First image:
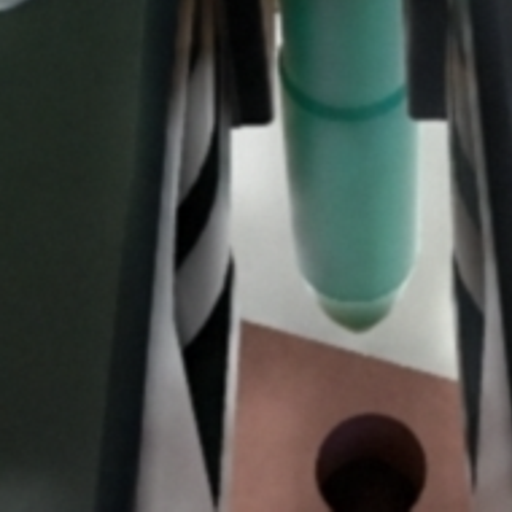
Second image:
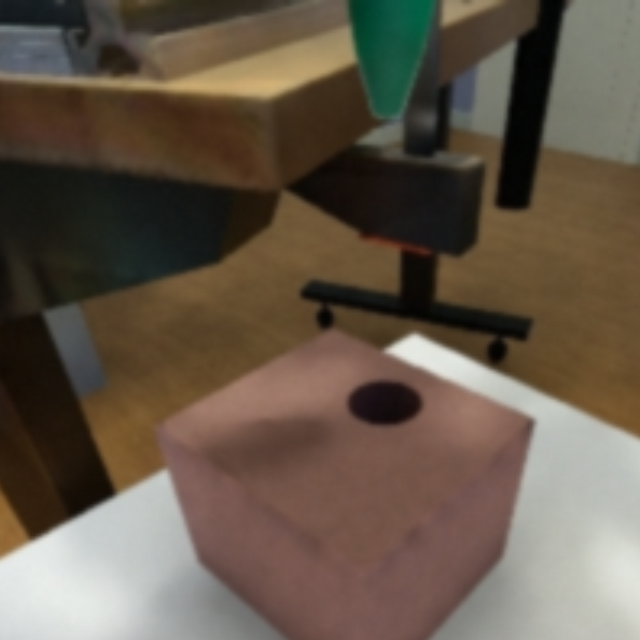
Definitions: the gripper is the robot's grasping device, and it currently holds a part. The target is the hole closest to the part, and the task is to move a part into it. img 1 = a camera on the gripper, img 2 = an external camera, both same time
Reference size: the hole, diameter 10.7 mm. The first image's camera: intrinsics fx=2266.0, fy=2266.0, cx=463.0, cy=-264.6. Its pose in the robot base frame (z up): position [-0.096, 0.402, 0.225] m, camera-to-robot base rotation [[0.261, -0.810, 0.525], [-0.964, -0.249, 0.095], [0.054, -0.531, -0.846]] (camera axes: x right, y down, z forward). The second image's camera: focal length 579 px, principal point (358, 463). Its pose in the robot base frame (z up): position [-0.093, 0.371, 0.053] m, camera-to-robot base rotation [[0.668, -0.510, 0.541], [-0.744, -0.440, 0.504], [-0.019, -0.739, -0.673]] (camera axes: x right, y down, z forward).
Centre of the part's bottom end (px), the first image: (358, 317)
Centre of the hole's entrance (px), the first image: (371, 469)
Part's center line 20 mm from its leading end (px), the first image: (354, 205)
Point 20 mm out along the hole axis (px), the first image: (375, 410)
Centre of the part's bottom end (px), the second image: (387, 117)
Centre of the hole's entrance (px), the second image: (384, 402)
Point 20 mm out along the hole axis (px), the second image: (386, 266)
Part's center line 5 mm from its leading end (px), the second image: (389, 60)
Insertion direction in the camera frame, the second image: [0.02, 0.74, 0.67]
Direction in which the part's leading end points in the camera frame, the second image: [0.00, 0.81, 0.58]
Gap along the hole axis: 34.8 mm
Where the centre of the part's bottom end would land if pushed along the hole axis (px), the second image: (384, 385)
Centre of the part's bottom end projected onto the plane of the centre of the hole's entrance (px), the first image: (353, 430)
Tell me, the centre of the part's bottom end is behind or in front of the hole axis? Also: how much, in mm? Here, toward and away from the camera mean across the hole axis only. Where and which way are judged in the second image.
4.0 mm behind
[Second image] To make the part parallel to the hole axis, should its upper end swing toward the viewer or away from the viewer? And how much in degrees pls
6.7° toward
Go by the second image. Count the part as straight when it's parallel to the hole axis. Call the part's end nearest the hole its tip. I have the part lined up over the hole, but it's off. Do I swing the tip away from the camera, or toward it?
Away from the camera.
